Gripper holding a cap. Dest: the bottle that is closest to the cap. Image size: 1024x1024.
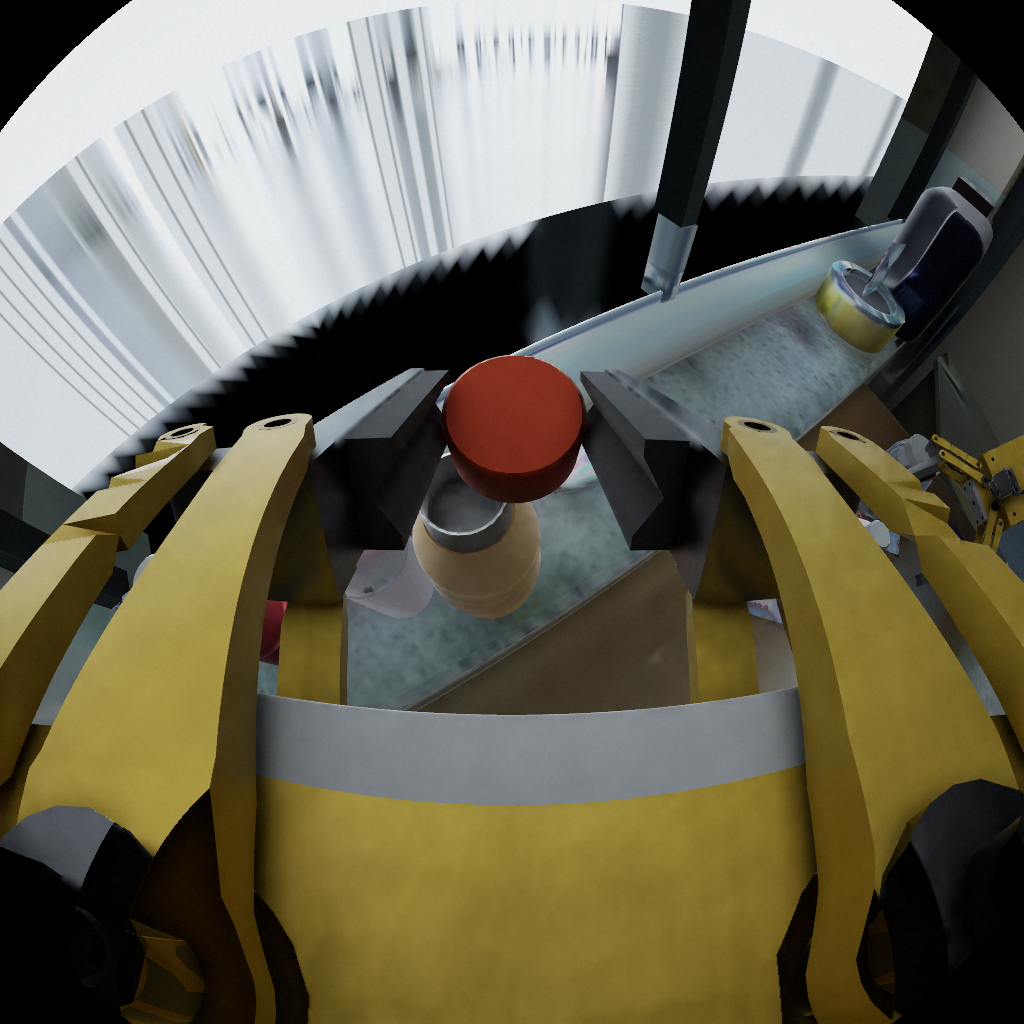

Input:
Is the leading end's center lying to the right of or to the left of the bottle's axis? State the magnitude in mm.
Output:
20.2 mm right
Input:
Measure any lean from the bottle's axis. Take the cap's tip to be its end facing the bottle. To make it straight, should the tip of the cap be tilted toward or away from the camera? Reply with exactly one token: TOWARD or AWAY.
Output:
TOWARD
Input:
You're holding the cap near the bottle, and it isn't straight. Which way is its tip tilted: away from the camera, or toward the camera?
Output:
away
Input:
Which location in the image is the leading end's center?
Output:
[514, 442]
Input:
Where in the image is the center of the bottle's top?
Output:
[462, 491]
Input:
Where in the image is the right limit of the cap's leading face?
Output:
[577, 432]
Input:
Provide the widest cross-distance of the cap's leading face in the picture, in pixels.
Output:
127
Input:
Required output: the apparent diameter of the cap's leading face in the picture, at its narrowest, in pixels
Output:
114
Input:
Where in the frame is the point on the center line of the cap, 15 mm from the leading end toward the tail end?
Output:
[514, 418]
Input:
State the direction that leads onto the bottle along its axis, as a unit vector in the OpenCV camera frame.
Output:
[0.03, 0.38, 0.92]
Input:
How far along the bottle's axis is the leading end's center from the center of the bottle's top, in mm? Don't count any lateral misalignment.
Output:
27.8 mm
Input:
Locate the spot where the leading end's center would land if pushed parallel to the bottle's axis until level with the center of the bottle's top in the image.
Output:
[516, 481]
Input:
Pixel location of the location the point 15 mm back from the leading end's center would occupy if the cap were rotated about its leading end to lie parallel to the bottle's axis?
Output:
[513, 414]
